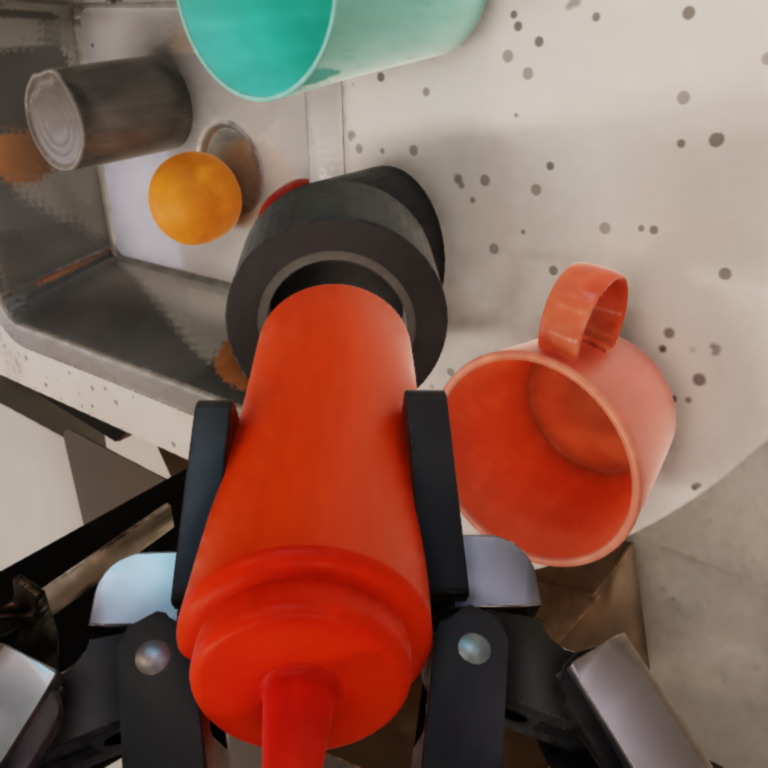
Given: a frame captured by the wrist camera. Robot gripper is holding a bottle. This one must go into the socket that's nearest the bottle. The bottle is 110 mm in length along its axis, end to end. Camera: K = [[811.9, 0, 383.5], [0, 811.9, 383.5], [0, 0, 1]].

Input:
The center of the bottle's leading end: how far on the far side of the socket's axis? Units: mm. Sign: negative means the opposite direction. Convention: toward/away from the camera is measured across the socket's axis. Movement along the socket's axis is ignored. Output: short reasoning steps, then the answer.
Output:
Leading end at [335, 349], socket at [337, 325]
Gap along the axis ≈ 26.1 mm
Pushed straight in, it lands at [335, 304]
Its miss has a component of 21.1 px to the near side
Scale that way ≈ 3.59 px/mm
Offset = 21.1 / 3.59 = 5.9 mm
So: -5.9
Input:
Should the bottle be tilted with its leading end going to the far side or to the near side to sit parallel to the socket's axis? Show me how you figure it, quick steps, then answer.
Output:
If it were straight, the bottle would be seen about 26° from end-on
It's seen about 30° from end-on
Its tail end leans 30 - 26 = 4° to the far side, so its leading end points to the near side
So: far side
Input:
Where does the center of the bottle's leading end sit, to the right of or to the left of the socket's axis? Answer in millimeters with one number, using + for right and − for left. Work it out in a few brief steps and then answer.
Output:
Leading end at [335, 349], socket at [337, 325]
Gap along the axis ≈ 26.1 mm
Pushed straight in, it lands at [335, 304]
Its miss has a component of 1.7 px left
Scale that way ≈ 3.91 px/mm
Offset = 1.7 / 3.91 = 0.4 mm
So: -0.4
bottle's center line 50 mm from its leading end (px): [341, 491]
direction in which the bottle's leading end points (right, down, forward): [-0.07, -0.53, 0.84]
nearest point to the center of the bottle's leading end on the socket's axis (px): [336, 372]
